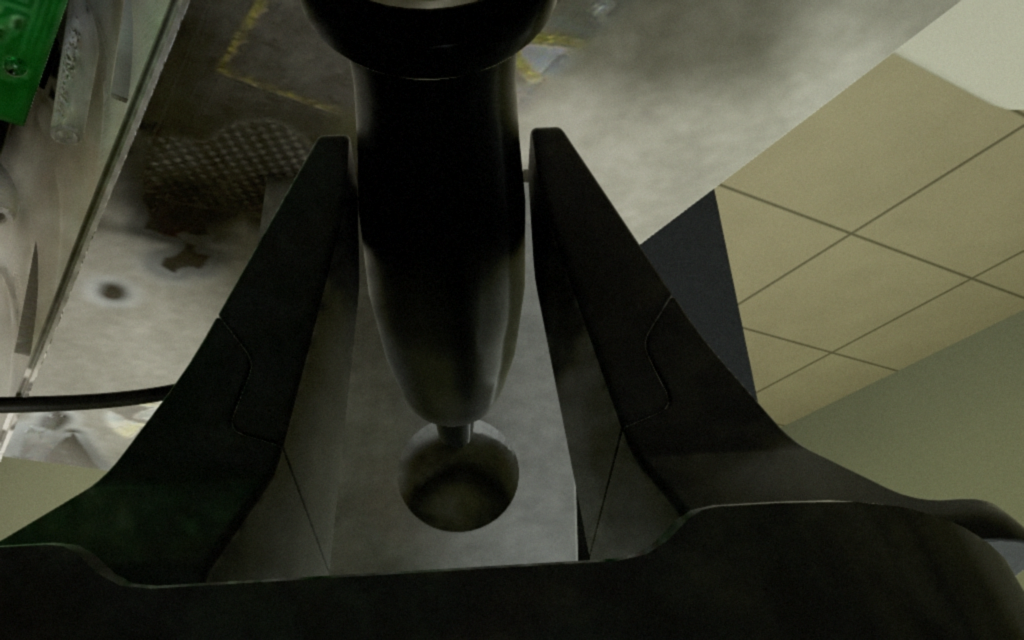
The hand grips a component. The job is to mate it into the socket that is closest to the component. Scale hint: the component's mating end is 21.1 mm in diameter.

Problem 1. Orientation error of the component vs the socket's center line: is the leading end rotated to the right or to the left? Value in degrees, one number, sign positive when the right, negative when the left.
0.5
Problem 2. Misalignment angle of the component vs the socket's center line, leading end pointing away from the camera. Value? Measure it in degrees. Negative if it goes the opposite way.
0.1
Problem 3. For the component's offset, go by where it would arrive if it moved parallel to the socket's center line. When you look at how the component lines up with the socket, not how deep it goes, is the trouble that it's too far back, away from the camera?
Yes
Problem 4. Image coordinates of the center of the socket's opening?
(458, 472)
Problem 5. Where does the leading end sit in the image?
(455, 431)
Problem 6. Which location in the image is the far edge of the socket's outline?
(456, 416)
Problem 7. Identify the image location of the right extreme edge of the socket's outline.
(519, 470)
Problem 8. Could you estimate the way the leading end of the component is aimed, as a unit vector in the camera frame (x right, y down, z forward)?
[-0.03, 0.47, 0.88]
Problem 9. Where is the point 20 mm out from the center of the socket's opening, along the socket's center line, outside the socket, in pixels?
(457, 438)
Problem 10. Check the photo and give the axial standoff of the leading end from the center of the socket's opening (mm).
18.6 mm
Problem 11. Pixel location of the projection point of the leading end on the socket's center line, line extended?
(457, 441)
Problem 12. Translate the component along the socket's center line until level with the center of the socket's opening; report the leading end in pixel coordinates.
(456, 463)
